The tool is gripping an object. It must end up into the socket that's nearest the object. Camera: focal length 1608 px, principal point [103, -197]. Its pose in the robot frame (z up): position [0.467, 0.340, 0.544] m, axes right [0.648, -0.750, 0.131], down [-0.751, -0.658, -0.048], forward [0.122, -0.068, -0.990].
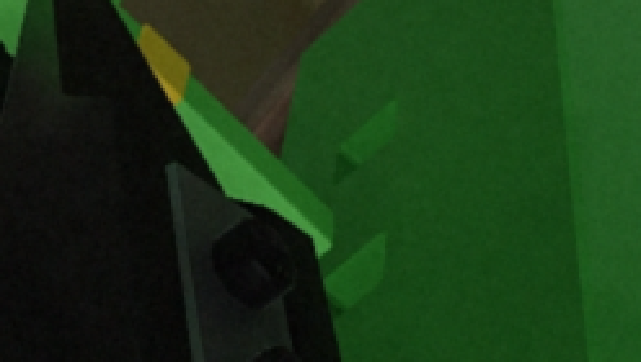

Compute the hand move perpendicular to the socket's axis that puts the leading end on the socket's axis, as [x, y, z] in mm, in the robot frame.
[0.5, 0.0, 2.1]
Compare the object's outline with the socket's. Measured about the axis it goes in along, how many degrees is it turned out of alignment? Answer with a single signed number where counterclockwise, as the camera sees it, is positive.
+6 degrees
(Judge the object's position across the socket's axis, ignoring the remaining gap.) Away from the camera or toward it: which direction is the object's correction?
Toward the camera.
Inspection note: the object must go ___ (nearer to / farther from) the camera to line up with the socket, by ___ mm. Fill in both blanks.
Nearer to, 2.1 mm
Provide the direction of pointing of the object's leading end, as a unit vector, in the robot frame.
[-0.06, -1.00, -0.01]
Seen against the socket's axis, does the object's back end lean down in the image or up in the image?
Up
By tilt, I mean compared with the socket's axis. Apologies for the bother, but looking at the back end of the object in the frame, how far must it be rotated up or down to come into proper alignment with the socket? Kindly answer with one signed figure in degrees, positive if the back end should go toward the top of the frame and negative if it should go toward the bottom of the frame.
-3°
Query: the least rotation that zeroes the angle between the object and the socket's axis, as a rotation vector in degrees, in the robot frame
[0, 0, 3]
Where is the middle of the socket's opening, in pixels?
[349, 282]
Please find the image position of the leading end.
[307, 253]
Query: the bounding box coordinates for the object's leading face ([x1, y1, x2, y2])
[277, 213, 337, 294]
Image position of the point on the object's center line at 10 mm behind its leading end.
[229, 177]
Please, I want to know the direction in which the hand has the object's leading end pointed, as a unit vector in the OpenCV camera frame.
[0.71, 0.70, 0.07]
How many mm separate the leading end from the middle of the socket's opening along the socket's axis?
3.9 mm
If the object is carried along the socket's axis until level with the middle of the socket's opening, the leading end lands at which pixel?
[339, 280]
